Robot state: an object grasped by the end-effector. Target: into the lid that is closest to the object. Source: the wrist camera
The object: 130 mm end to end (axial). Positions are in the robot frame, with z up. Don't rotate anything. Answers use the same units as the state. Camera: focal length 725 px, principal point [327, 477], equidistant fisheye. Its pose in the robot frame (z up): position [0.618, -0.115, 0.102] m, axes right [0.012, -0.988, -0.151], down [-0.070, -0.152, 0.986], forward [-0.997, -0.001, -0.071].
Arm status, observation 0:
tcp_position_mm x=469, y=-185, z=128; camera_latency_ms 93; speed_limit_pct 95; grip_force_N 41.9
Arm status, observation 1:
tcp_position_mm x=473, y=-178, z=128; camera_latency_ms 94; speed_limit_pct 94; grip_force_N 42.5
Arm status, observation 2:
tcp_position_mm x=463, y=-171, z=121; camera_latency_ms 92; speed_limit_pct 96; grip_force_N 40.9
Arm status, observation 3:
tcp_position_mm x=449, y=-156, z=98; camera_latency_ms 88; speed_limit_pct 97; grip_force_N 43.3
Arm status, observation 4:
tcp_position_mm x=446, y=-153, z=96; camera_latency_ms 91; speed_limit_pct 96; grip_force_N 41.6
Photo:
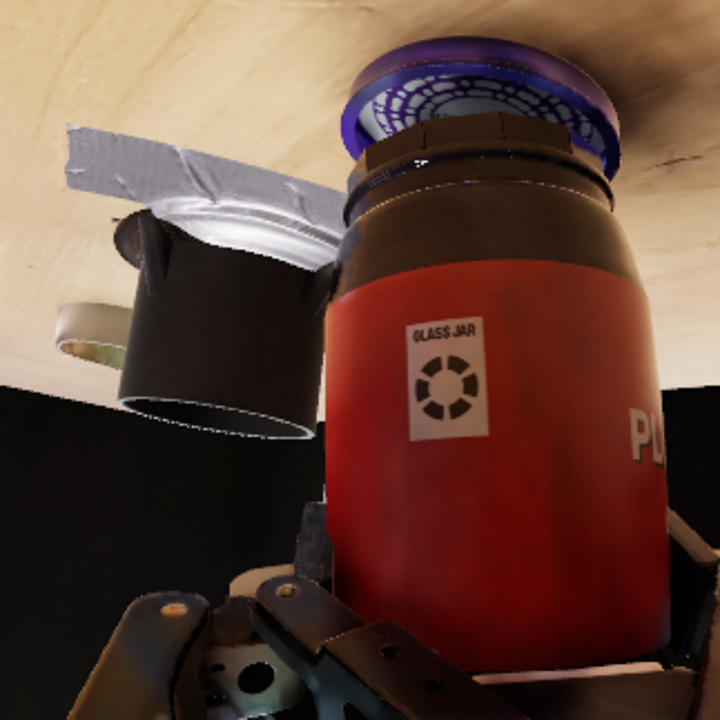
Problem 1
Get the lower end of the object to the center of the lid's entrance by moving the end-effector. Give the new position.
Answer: x=447, y=-153, z=89
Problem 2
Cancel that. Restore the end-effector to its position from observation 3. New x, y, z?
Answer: x=449, y=-156, z=98
